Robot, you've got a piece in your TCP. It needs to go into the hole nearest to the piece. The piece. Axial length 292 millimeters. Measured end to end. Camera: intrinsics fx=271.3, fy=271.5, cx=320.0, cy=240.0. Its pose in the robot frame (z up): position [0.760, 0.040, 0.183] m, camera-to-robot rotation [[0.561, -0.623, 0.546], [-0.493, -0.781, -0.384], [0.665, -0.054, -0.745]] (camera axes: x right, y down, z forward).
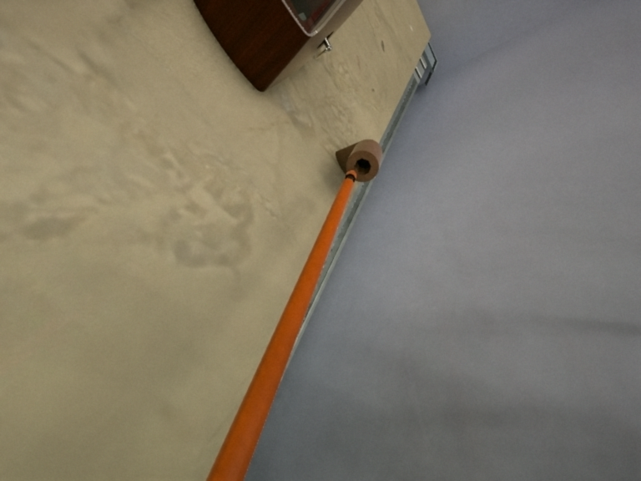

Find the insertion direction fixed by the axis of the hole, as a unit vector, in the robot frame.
[0.92, 0.00, -0.38]
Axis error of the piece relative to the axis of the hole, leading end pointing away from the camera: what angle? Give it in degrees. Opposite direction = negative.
-1
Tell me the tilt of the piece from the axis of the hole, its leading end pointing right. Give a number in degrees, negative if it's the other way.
-1
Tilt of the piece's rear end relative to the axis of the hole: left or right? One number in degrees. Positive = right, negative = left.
1
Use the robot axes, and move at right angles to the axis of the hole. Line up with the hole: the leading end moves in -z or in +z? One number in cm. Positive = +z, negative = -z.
0.61
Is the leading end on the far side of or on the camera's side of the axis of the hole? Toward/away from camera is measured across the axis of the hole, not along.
Far side
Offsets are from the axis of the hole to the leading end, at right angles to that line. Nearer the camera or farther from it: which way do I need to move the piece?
Nearer the camera.
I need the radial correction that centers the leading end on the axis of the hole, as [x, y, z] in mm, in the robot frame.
[2.5, -1.9, 6.1]
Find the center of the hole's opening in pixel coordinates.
(362, 166)
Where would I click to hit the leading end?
(352, 172)
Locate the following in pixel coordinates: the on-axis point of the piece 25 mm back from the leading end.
(348, 184)
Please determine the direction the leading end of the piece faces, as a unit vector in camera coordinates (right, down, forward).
[0.25, -0.57, 0.78]
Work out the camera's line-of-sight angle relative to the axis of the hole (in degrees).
21
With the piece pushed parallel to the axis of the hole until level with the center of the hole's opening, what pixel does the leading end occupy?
(354, 168)
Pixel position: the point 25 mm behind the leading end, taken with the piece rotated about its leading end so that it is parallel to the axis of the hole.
(347, 183)
